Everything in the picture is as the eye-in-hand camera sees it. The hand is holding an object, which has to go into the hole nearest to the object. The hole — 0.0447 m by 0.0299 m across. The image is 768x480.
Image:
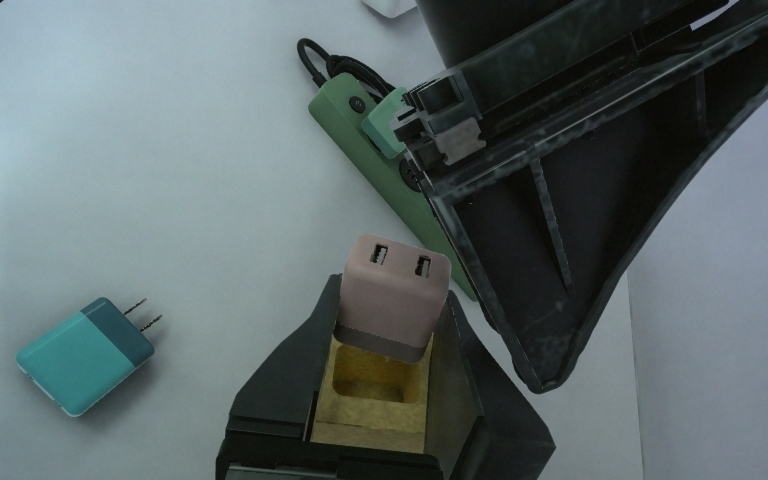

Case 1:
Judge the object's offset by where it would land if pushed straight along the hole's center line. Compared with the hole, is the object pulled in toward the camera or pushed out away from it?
Pulled in
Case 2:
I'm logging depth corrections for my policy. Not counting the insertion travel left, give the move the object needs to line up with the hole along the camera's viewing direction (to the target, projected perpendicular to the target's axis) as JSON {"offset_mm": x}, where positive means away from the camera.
{"offset_mm": 4.1}
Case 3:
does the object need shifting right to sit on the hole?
yes
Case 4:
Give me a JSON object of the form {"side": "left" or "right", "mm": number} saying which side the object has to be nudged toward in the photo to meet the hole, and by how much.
{"side": "right", "mm": 4.0}
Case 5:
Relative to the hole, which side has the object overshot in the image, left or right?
Left
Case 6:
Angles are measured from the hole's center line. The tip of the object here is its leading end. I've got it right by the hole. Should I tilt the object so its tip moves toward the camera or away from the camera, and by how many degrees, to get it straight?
Tip away from the camera, 3°
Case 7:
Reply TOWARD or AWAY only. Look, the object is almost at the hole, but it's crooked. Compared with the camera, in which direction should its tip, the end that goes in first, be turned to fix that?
AWAY
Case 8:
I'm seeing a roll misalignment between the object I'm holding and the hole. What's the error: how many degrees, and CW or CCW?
11° CW
